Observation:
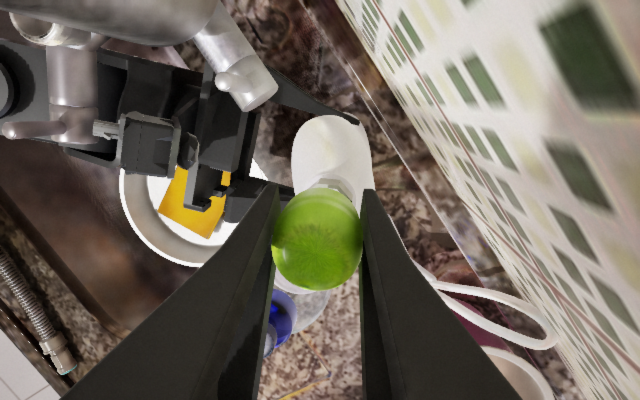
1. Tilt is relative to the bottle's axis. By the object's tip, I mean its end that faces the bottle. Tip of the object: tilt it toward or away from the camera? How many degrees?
Toward, 4°
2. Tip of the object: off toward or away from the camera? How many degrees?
Away, 4°
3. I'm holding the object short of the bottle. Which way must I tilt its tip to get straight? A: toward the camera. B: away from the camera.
A
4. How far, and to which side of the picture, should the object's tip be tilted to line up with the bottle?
3° to the right
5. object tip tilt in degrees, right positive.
-3
